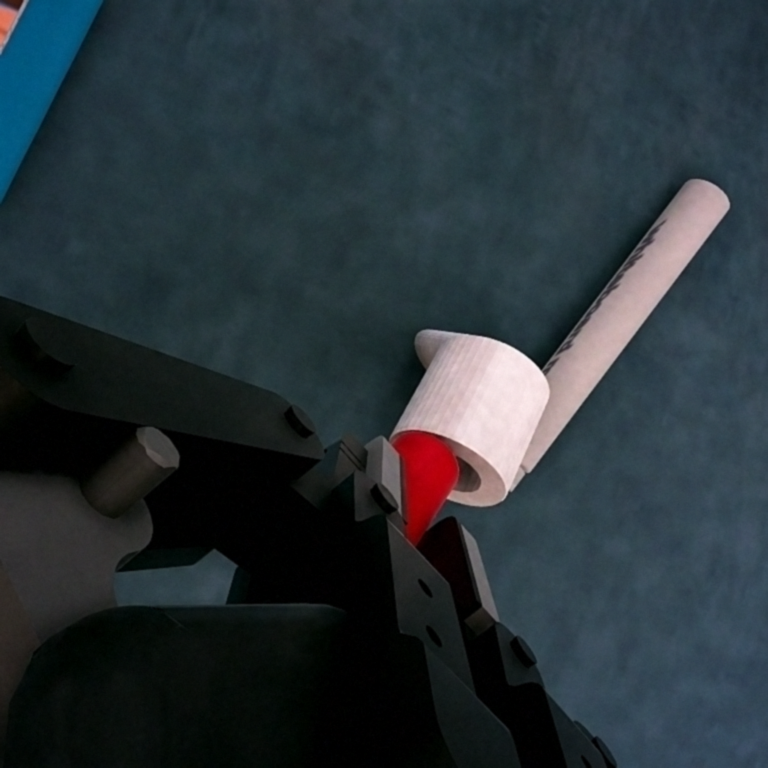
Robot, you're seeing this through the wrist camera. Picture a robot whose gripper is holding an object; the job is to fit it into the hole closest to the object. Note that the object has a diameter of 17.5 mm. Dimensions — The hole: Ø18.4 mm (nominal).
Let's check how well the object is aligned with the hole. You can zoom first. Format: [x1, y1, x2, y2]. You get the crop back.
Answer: [330, 370, 530, 570]
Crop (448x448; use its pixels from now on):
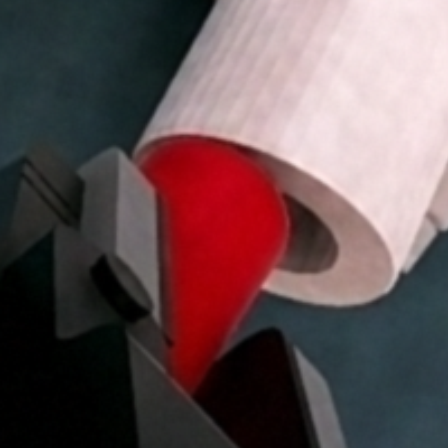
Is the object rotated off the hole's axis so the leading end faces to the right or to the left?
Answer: right
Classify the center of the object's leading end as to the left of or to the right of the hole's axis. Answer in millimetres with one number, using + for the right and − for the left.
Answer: -5.2
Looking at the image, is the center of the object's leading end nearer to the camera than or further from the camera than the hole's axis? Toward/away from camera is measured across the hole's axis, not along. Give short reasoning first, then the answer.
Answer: Leading end at (215, 202), hole at (259, 223)
Gap along the axis ≈ 3.0 mm
Pushed straight in, it lands at (226, 180)
Its miss has a component of 23.5 px nearer to the camera
Scale that way ≈ 4.18 px/mm
Offset = 23.5 / 4.18 = 5.6 mm
Final answer: nearer
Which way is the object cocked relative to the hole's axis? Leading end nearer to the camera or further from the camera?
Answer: further
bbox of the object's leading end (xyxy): [140, 132, 292, 270]
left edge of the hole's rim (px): (182, 184)
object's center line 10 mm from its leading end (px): (174, 260)
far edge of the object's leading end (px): (187, 254)
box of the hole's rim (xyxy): [182, 170, 339, 273]
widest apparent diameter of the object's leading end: 168 px
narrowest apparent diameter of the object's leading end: 118 px
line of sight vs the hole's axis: 64 degrees
